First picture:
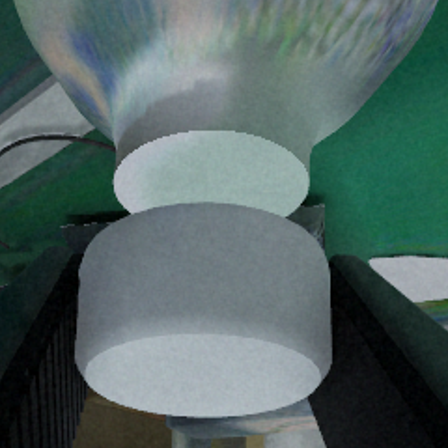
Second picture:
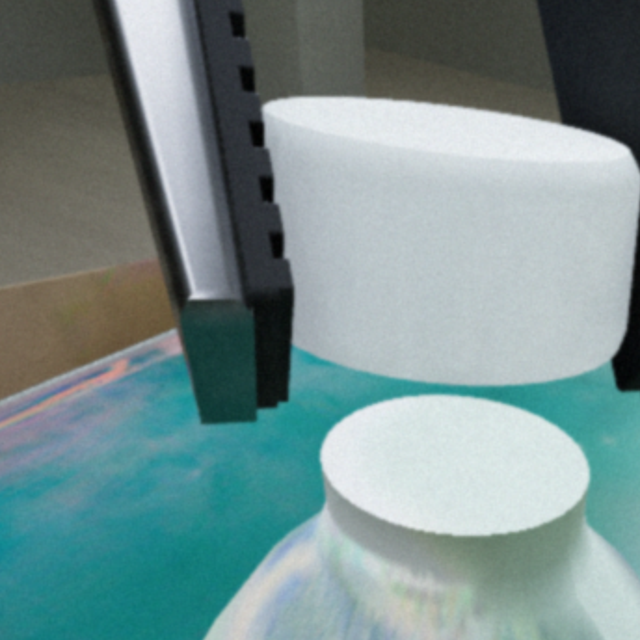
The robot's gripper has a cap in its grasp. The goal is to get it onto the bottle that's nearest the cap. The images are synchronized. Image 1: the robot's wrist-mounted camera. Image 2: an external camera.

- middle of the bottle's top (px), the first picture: (210, 189)
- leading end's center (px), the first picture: (203, 273)
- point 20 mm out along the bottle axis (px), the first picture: (207, 310)
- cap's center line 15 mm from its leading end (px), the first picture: (201, 368)
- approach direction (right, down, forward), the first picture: [0.04, -0.96, 0.28]
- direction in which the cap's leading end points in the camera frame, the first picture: [0.03, -0.93, 0.36]
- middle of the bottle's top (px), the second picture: (459, 457)
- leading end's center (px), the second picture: (451, 320)
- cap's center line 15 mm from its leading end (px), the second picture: (453, 151)
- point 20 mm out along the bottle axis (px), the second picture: (467, 276)
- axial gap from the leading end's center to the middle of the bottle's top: 14.9 mm
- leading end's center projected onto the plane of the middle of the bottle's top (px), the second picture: (446, 449)
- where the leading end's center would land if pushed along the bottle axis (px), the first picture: (205, 182)
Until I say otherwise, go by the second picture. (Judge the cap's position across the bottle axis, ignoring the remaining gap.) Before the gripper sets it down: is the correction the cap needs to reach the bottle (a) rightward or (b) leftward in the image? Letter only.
a
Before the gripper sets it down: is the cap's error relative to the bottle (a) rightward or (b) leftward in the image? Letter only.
b
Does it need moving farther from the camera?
No.
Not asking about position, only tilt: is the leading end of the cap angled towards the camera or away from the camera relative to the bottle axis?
towards
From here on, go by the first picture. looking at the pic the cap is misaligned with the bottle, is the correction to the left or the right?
to the right
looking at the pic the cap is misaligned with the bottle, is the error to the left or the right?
to the left
